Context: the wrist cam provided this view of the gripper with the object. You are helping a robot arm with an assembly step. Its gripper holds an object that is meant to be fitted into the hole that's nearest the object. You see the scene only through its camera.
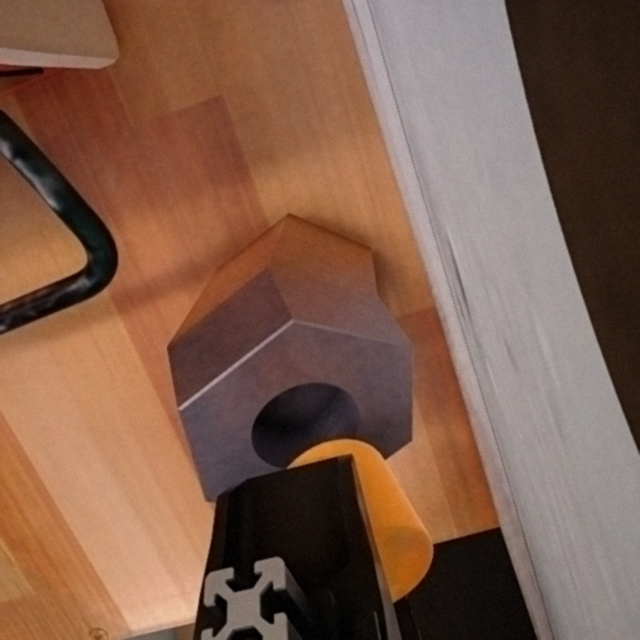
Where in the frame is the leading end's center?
(330, 481)

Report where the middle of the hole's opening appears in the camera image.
(307, 427)

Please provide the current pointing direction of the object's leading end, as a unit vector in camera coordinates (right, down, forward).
[-0.34, -0.53, 0.78]

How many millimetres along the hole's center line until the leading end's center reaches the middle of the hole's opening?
15.2 mm

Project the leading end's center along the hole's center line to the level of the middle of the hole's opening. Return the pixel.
(311, 434)

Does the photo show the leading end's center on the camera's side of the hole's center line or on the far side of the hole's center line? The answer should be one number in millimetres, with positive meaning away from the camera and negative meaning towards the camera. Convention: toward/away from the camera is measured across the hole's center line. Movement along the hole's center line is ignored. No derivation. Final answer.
2.8

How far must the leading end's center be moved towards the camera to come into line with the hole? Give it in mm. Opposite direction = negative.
2.8
